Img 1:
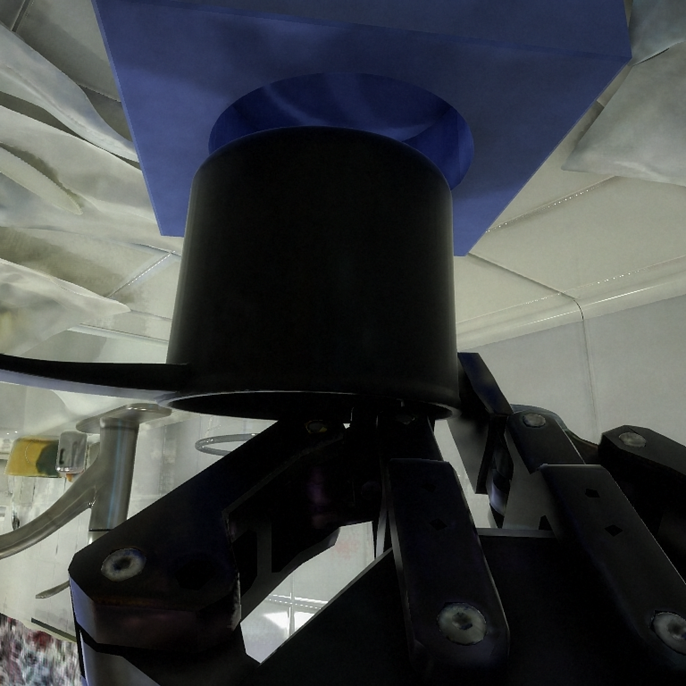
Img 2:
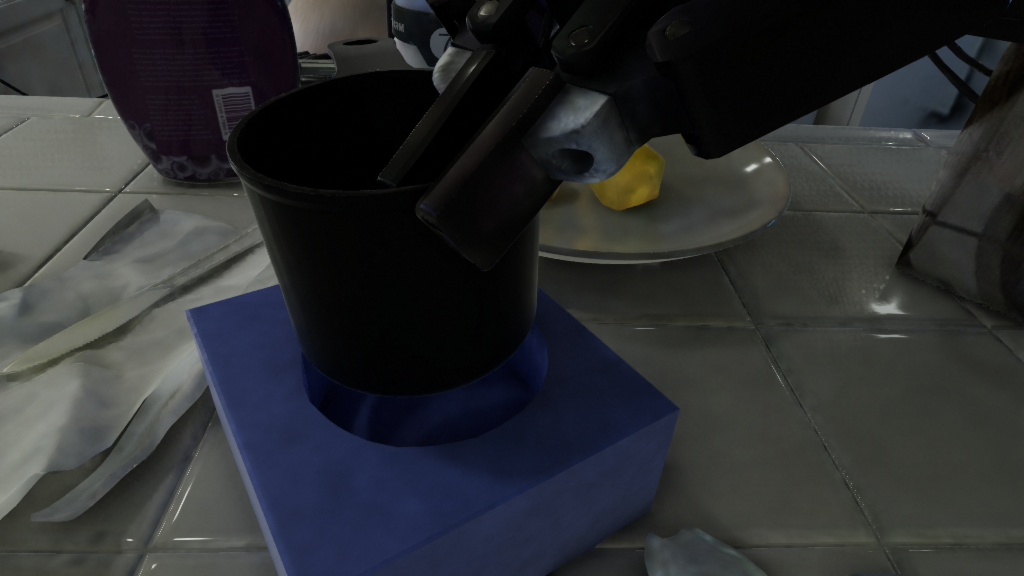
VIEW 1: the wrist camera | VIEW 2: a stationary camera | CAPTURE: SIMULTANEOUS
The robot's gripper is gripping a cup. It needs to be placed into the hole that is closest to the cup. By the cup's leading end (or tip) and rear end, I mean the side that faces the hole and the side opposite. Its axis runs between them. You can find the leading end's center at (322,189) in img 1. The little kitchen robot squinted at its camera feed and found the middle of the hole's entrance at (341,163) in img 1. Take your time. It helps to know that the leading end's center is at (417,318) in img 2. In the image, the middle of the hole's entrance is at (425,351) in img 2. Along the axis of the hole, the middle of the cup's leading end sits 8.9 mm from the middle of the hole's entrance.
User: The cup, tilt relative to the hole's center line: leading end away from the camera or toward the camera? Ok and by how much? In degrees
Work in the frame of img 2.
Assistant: away, 1 degree
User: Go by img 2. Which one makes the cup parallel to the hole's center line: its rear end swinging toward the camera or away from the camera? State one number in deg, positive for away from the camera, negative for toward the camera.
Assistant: 1
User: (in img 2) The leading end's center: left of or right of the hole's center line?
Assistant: left
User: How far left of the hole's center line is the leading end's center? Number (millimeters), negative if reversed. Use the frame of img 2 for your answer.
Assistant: 2
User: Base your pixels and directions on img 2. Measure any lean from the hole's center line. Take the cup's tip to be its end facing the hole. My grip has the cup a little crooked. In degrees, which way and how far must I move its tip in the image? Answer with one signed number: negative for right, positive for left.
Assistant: 3°
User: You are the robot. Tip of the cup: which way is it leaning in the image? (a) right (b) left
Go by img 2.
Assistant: a
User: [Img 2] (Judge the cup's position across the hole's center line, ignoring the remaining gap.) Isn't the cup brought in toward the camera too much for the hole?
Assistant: No
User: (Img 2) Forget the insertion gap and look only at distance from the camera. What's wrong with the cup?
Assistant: Too far from the camera.
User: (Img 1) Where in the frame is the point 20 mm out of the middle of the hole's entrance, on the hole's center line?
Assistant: (341,227)
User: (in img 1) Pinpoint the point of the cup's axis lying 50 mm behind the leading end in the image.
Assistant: (316,366)
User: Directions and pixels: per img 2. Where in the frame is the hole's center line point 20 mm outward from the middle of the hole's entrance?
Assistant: (423,298)
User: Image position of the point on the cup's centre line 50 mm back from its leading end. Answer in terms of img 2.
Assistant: (398,165)
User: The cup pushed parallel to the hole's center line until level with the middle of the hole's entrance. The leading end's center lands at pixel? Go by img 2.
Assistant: (418,340)
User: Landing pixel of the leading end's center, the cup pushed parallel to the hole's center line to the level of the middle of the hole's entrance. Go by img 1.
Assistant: (322,161)
